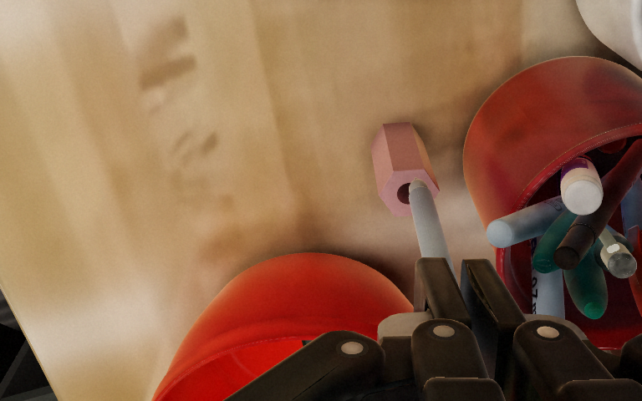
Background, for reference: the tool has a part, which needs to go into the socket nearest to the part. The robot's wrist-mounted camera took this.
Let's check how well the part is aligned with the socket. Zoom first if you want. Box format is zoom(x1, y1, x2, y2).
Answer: zoom(370, 110, 480, 220)
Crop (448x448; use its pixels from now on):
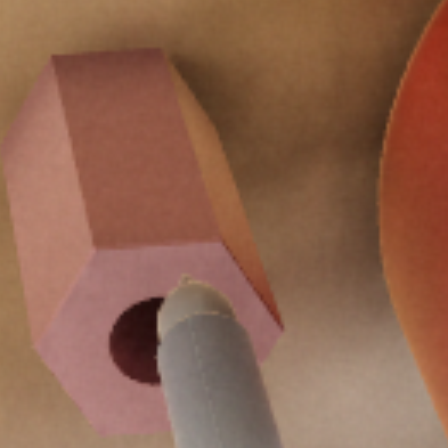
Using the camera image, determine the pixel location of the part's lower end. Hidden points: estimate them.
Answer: (184, 276)
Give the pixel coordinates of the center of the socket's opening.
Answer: (159, 341)
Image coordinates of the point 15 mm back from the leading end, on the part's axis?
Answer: (206, 360)
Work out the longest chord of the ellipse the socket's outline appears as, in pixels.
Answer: 102
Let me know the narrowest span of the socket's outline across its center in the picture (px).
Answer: 87
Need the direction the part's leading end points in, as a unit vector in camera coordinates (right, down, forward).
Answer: [0.01, -0.50, 0.87]
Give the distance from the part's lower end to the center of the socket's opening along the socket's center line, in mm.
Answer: 3.7
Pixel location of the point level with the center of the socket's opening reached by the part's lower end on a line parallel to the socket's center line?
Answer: (179, 257)
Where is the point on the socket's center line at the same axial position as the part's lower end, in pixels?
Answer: (164, 361)
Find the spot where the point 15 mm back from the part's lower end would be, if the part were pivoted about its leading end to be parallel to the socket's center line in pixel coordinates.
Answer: (208, 360)
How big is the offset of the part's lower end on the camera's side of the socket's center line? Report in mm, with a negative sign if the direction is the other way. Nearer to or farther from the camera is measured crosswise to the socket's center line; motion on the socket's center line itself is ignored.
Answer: 7.9
